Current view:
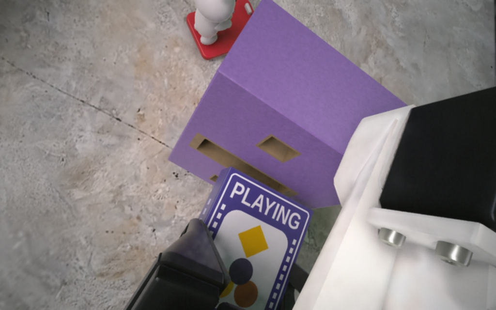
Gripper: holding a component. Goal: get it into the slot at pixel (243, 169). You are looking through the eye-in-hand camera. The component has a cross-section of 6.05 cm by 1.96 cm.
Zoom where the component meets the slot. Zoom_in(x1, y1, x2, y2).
zoom_in(150, 60, 400, 310)
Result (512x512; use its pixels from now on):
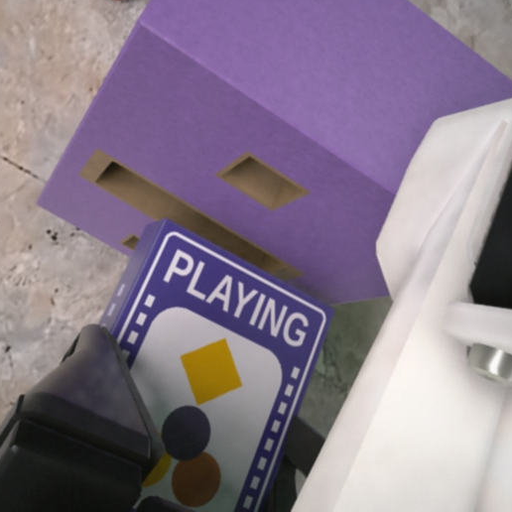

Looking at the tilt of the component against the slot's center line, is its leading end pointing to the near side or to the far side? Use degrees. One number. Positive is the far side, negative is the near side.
-7

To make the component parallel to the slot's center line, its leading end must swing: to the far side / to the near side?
Far side
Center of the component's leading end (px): [240, 265]
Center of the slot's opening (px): [190, 223]
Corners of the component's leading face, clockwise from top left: [146, 223], [165, 216], [337, 309], [303, 307]
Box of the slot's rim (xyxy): [94, 160, 288, 276]
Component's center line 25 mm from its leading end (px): [208, 343]
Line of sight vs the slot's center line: 68 deg
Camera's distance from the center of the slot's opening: 18.1 cm
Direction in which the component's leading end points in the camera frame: [0.40, -0.87, 0.30]
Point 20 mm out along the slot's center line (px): [163, 280]
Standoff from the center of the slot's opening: 6.1 mm
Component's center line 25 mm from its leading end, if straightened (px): [209, 341]
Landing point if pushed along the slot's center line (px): [247, 248]
